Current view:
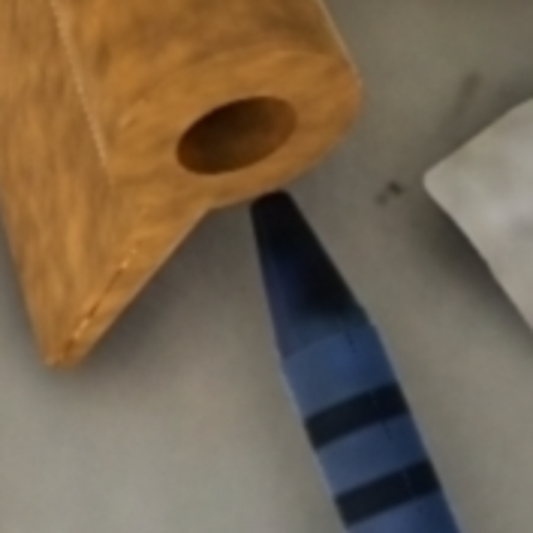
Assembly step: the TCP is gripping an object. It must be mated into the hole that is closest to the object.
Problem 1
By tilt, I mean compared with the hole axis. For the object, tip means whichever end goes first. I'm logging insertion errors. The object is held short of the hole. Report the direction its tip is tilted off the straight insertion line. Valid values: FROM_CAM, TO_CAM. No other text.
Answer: TO_CAM
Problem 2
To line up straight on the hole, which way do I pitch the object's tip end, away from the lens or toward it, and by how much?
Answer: Away from the lens, 10.5°
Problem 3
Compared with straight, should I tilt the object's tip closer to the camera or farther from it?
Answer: Farther from the camera.
